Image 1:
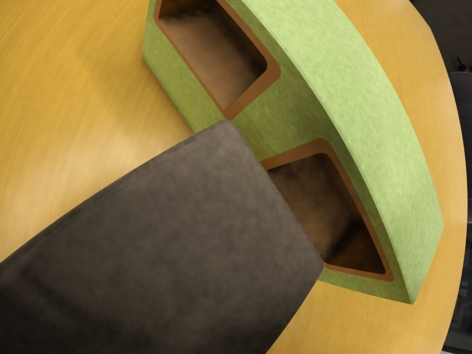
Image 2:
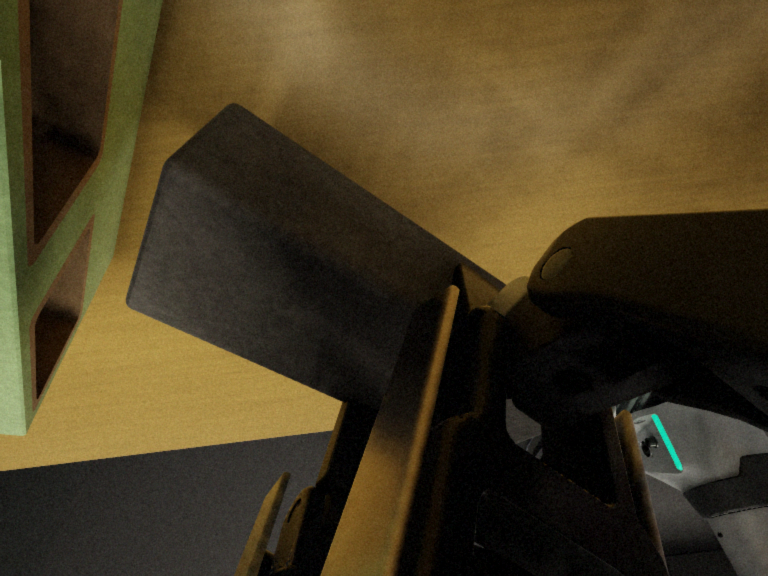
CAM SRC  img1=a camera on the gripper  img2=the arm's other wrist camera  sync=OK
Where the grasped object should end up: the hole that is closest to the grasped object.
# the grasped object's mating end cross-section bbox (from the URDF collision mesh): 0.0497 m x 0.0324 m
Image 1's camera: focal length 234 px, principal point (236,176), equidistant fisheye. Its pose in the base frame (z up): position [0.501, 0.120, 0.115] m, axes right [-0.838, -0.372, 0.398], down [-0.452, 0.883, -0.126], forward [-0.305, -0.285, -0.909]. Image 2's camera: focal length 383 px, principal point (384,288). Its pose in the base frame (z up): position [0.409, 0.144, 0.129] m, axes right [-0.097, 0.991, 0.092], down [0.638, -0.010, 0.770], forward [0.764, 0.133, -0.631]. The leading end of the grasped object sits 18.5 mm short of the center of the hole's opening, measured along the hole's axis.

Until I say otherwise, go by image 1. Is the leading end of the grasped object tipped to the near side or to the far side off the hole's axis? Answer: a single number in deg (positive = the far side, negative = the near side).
11.9
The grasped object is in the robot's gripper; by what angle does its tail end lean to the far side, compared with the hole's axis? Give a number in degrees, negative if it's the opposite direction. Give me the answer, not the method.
-11.9
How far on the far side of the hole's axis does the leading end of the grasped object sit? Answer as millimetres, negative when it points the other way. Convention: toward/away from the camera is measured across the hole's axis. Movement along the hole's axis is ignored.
-5.5
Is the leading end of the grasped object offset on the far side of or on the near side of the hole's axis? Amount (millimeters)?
5.5 mm to the near side
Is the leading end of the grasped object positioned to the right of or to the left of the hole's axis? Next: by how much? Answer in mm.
21.5 mm left
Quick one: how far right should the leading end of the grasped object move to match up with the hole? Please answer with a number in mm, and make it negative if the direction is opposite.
21.5
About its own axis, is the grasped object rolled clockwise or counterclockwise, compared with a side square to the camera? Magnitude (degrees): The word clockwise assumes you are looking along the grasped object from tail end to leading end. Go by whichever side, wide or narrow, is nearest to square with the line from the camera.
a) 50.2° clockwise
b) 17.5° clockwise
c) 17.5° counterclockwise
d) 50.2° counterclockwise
b
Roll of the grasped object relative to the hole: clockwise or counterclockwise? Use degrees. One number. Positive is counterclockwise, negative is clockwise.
0.2
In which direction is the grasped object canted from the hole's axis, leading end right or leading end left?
Left
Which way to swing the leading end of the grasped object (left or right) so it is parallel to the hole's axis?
Right
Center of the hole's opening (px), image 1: (327,222)
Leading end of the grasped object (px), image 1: (250,207)
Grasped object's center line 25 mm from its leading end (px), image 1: (190,263)
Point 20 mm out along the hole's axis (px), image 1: (291,263)
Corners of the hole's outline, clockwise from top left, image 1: (264,170), (326,150), (387,275), (324,263)
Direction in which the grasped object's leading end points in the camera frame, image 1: [0.63, -0.51, 0.59]
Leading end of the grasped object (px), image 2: (173,206)
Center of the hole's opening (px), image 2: (78,94)
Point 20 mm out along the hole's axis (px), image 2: (199,147)
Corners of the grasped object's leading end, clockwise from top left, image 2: (160,159), (231,96), (180,232), (119,307)
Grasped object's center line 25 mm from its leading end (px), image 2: (269,257)
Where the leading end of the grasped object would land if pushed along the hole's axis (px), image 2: (80,172)
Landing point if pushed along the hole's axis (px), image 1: (288,172)
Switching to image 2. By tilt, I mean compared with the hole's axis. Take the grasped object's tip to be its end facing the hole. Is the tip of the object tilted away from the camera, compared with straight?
Yes
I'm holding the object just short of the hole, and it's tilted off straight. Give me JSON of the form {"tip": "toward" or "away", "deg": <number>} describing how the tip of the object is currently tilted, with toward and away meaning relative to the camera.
{"tip": "away", "deg": 9.2}
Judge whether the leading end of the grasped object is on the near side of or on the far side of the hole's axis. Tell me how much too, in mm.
17.3 mm to the far side
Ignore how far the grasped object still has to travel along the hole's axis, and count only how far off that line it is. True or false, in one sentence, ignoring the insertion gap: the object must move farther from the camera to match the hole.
False, it must not move farther from the camera.
